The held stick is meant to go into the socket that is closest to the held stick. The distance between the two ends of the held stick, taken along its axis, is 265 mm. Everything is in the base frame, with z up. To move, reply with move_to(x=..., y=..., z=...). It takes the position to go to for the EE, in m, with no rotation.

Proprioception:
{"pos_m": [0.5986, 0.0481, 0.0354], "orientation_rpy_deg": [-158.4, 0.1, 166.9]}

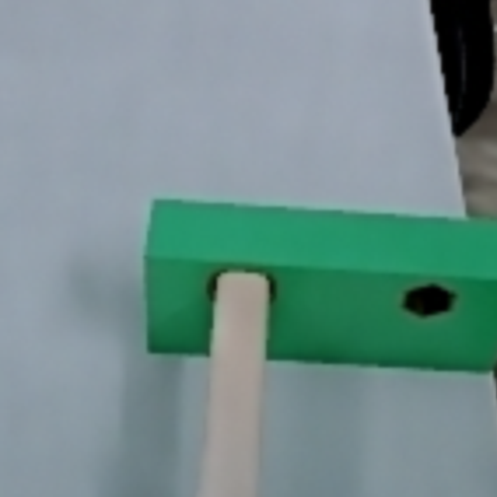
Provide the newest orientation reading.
[-158.4, 0.1, 166.9]

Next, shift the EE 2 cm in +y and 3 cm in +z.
move_to(x=0.5986, y=0.0681, z=0.0654)
